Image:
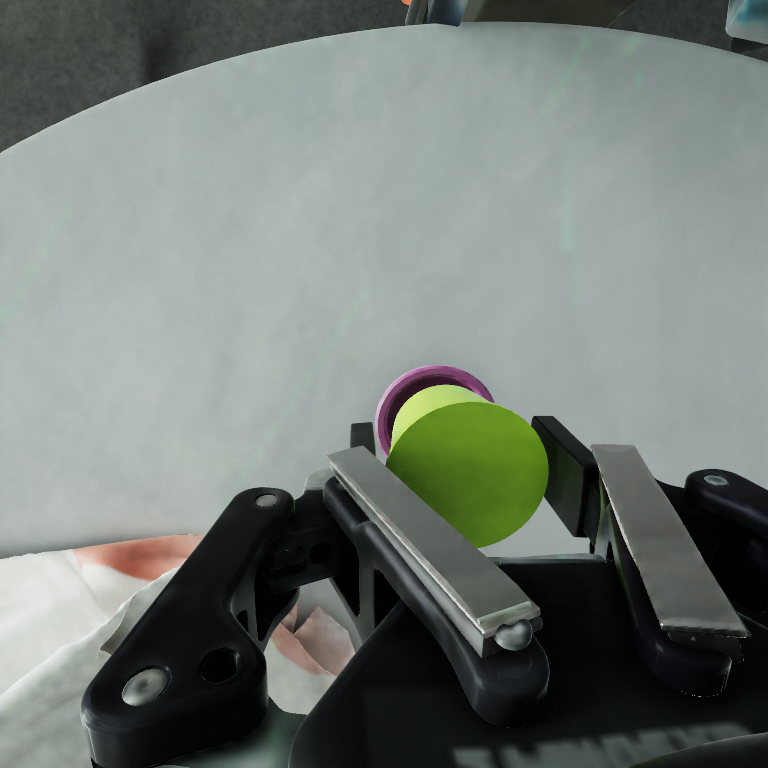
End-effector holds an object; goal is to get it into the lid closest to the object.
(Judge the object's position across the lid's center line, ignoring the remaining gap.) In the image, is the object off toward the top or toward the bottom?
Top
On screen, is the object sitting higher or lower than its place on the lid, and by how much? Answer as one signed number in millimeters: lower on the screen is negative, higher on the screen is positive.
+1.6 mm
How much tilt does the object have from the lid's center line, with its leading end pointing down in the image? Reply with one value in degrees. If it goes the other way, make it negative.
-3
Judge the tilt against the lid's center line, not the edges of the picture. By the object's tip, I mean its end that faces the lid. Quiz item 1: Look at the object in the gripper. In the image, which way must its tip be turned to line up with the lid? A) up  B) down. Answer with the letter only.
B
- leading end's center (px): (442, 430)
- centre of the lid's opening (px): (437, 424)
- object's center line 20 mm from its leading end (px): (454, 447)
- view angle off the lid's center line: 16°
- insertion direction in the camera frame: [-0.07, -0.13, 0.99]
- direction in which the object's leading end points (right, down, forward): [-0.07, -0.19, 0.98]
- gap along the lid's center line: 18.6 mm
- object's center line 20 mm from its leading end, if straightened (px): (453, 444)
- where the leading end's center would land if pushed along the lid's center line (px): (434, 420)
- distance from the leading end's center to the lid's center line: 2.0 mm
